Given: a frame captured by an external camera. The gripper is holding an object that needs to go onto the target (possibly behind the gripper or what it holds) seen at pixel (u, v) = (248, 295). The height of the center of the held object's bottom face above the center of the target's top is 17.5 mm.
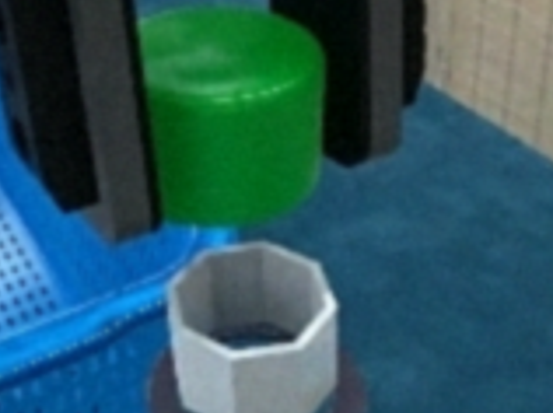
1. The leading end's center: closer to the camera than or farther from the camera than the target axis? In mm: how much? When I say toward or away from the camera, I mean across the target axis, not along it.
Farther, 9.1 mm
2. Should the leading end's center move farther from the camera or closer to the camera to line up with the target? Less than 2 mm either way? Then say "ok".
Closer
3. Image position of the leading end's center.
(211, 164)
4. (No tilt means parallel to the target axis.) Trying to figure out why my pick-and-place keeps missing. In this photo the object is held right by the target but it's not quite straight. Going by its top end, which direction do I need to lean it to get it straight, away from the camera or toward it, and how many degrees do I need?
Toward the camera, 2°
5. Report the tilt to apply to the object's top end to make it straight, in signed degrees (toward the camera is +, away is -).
+2°
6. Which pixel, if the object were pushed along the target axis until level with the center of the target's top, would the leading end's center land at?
(218, 256)
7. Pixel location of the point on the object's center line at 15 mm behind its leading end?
(210, 73)
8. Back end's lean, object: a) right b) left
a
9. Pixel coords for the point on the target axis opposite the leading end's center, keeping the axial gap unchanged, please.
(243, 201)
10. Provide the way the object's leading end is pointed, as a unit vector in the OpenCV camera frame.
[0.08, 0.86, 0.51]
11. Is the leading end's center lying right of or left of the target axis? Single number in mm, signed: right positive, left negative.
-4.0
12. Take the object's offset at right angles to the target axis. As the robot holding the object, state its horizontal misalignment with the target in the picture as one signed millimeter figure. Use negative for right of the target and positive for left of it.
+4.0 mm
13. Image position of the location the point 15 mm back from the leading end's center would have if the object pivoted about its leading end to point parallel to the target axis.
(204, 76)
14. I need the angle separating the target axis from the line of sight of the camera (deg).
47°
